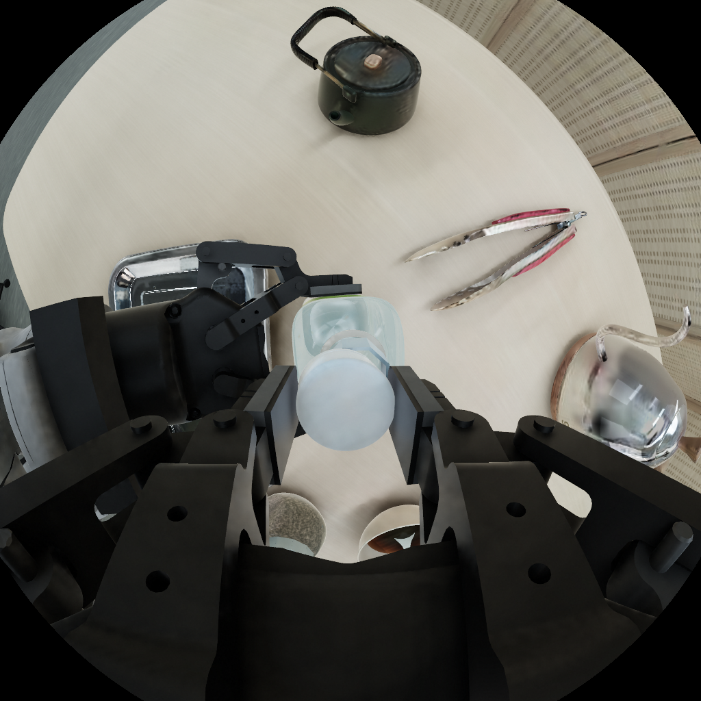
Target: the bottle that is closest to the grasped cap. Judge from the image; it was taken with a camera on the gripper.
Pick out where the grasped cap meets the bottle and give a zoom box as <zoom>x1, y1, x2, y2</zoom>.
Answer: <zoom>250, 270, 430, 450</zoom>
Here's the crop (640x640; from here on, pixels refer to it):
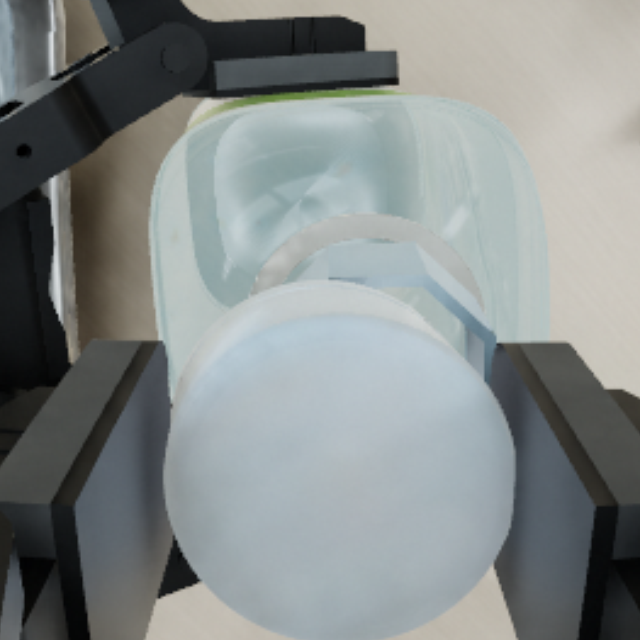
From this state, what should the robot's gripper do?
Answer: Swing the grasped cap's rear end 5° further from the camera, pivoting on its leading end. Move the grasped cap 6.6 mm to the right and 1.9 mm nearer to the camera. Then push it straight on.
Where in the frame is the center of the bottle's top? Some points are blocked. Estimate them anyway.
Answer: [381, 388]
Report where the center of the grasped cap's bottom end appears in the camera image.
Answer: [322, 429]
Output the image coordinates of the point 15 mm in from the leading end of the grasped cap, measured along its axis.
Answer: [322, 476]
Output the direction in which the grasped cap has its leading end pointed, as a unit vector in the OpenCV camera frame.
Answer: [-0.03, -0.15, 0.99]
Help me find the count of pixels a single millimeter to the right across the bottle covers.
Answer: 9.0
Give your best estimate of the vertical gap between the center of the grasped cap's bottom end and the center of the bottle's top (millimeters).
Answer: 6.1
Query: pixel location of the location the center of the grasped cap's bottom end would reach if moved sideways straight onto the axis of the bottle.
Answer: [383, 408]
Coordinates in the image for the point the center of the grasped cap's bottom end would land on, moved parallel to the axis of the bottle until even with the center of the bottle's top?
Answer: [322, 408]
